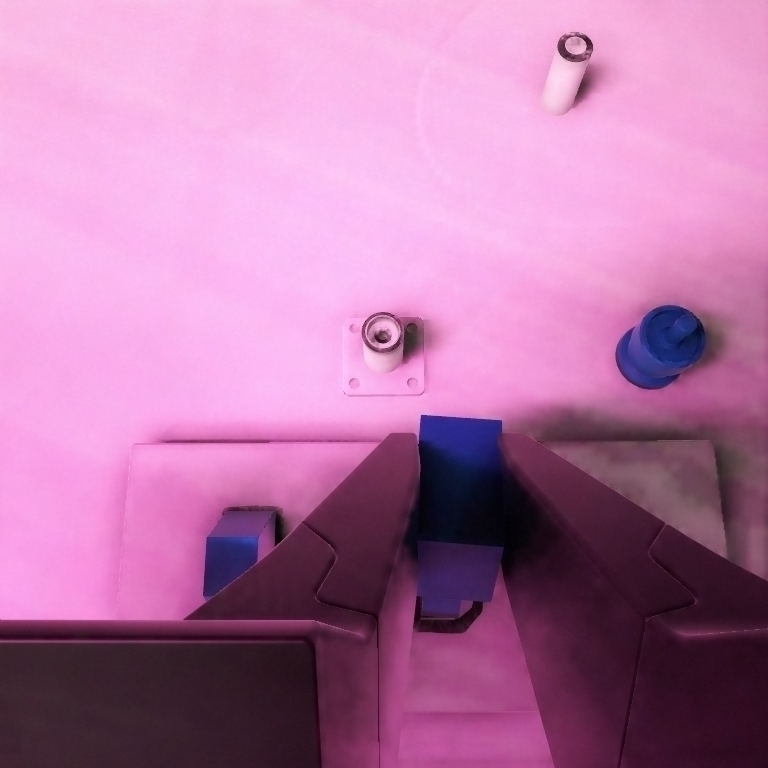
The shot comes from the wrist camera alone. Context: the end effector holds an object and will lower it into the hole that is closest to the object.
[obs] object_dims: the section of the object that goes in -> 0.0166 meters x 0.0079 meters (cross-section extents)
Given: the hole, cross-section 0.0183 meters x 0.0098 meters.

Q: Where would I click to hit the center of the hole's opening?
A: (444, 569)
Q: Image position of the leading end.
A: (448, 569)
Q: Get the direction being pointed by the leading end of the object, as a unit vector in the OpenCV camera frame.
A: [0.01, 0.67, 0.74]
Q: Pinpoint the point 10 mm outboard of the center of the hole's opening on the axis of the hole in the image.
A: (449, 568)
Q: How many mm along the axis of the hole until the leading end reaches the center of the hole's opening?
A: Can't tell exactly when looking along the axis: about 12 to 28 mm. A look from the side would help.
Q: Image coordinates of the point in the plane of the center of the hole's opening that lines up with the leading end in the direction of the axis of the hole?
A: (440, 571)
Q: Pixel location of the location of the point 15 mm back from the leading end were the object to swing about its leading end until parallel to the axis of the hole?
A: (456, 567)
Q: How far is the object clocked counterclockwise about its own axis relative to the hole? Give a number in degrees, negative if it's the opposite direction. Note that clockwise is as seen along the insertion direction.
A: -5
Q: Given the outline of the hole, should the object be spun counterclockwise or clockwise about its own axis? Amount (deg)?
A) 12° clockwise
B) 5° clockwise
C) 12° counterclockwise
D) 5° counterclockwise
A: D
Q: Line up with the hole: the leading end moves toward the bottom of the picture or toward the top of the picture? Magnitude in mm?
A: 0 mm
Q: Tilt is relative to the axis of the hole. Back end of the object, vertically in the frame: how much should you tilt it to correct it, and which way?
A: 27°, down
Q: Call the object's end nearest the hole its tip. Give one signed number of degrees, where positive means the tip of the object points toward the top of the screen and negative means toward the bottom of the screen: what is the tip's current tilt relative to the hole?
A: -27
